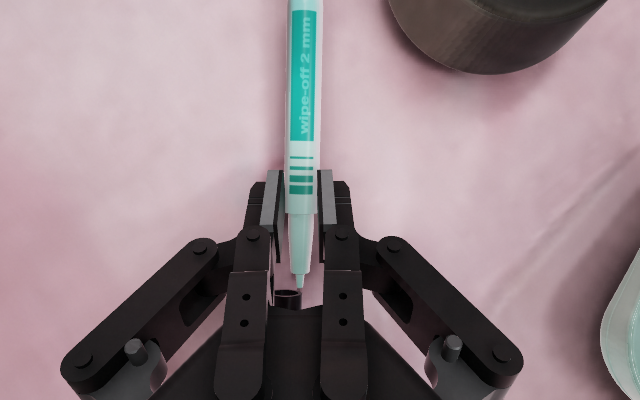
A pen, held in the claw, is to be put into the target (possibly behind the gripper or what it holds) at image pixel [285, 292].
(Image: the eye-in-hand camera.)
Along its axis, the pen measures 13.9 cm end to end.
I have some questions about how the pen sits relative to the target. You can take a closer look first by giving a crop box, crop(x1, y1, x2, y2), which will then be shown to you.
crop(250, 210, 350, 310)
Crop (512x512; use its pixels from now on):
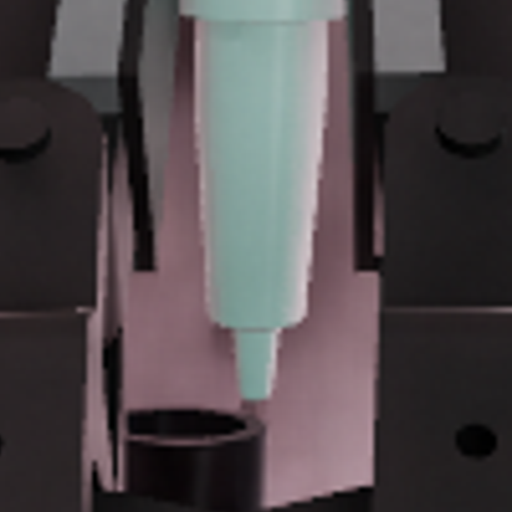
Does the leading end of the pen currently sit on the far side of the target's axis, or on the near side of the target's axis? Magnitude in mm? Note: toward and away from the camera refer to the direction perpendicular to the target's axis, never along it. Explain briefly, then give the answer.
Leading end at (254,398), target at (180,424)
Gap along the axis ≈ 1.5 mm
Pushed straight in, it lands at (254,414)
Its miss has a component of 11.3 px to the far side
Scale that way ≈ 2.4 px/mm
Offset = 11.3 / 2.4 = 4.7 mm
Answer: Far side, 4.7 mm
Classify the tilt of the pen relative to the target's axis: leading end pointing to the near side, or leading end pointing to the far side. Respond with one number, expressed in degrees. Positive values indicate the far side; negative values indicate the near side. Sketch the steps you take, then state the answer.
If it were straight, the pen would be seen about 78° from end-on
It's seen about 72° from end-on
Its back end leans 78 - 72 = 6° to the near side, so its leading end points to the far side
Answer: 6
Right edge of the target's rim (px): (247,425)
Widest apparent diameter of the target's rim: 133 px
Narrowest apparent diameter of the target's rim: 30 px
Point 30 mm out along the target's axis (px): (190,97)
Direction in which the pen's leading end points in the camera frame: [-0.02, 0.99, 0.11]
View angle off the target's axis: 77 degrees
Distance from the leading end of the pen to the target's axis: 8.3 mm
